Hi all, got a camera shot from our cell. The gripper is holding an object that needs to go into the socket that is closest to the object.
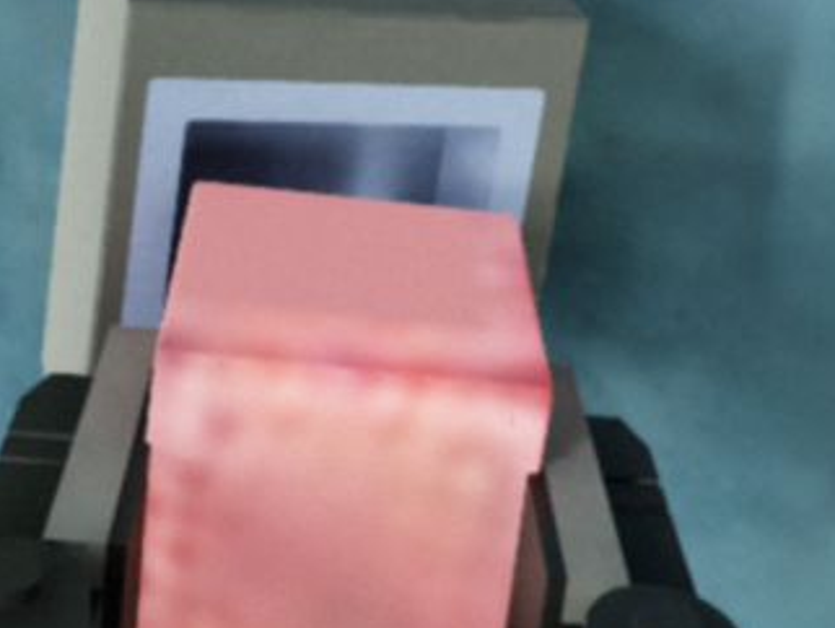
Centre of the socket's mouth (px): (326, 278)
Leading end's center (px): (336, 348)
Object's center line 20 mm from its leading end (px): (333, 458)
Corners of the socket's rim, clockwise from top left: (186, 119), (503, 126), (451, 421), (147, 432)
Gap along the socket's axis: 6.3 mm
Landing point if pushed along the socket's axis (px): (323, 318)

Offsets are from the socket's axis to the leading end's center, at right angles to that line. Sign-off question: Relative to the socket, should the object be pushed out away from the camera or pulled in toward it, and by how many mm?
In toward the camera, 4.4 mm

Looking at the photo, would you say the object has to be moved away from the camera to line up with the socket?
No

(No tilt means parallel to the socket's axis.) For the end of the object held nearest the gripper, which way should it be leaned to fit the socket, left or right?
right

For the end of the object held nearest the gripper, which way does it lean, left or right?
left

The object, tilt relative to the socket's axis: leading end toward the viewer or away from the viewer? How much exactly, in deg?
7.1° away

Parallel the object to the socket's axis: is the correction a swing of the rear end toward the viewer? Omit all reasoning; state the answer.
No
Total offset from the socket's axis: 4.9 mm
